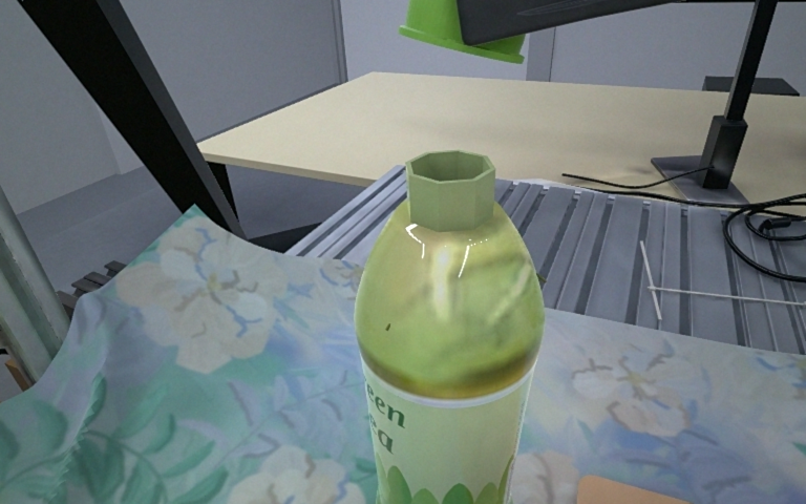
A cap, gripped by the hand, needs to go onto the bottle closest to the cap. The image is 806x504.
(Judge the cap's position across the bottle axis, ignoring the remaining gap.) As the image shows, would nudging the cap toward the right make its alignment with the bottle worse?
Yes
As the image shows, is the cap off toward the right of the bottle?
Yes
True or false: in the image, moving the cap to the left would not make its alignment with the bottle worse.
True
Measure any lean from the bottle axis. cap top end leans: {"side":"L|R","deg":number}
{"side":"R","deg":14}
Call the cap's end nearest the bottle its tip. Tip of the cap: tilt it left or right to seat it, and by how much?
Right by 14°
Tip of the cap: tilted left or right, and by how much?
Left by 14°
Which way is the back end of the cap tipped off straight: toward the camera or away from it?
The back end is tipped away from the camera.
